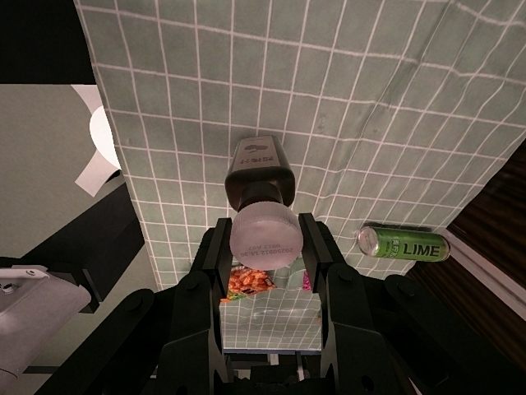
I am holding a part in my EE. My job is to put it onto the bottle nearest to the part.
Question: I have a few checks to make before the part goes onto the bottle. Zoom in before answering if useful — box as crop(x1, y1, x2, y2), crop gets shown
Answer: crop(190, 140, 320, 270)
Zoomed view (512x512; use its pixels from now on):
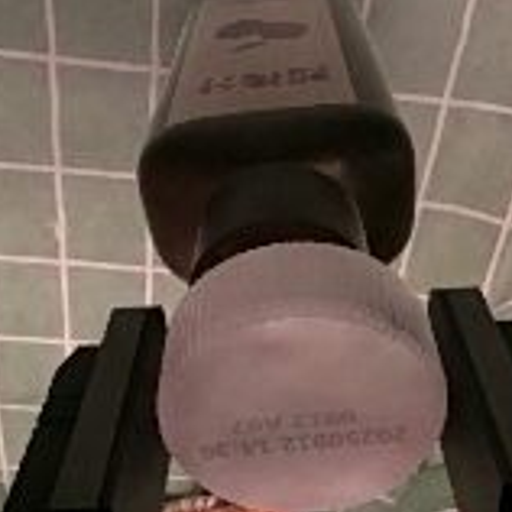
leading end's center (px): (299, 350)
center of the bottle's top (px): (282, 299)
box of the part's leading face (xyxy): [167, 239, 430, 440]
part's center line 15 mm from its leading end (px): (303, 423)
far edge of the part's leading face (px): (302, 440)
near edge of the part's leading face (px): (295, 239)
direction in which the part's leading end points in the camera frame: [-0.02, -0.53, 0.85]
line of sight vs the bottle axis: 37.9 deg
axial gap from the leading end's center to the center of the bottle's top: 1.87 cm
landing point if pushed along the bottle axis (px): (295, 279)
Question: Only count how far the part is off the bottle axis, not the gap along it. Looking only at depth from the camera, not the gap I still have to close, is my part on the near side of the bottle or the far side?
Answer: It's on the near side.
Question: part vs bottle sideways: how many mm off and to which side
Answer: 2.4 mm, right
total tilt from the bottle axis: 0.0 deg
